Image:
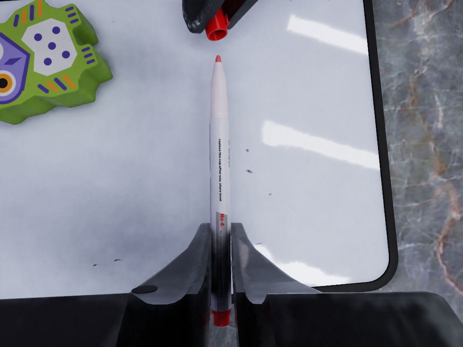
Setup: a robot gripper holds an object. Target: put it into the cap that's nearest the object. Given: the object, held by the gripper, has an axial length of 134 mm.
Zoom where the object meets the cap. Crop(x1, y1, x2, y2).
crop(150, 10, 260, 120)
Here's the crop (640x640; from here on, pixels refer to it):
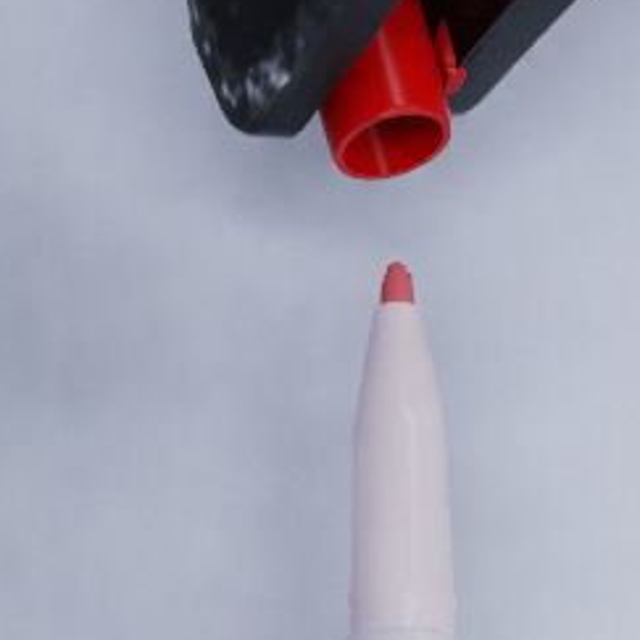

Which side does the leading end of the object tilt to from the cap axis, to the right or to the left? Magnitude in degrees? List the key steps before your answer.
Leading end at (397, 263)
20 mm back along its center line: (400, 493)
If it were straight, that would be at (458, 485)
The difference has a component of 57.9 px to the left
At about 11.65 px/mm, that's 57.9 / 11.65 = 5.0 mm
Its tail end leans asin(5.0 / 20) = 14° that way, so its leading end points to the right
Answer: Right, 14°

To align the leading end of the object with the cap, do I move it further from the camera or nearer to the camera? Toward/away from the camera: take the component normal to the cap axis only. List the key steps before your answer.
Leading end at (397, 263), cap at (393, 145)
Gap along the axis ≈ 8.6 mm
Pushed straight in, it lands at (371, 167)
Its miss has a component of 14.4 px further from the camera
Scale that way ≈ 6.03 px/mm
Offset = 14.4 / 6.03 = 2.4 mm
Answer: Nearer
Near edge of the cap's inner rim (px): (386, 118)
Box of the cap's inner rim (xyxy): [342, 114, 443, 175]
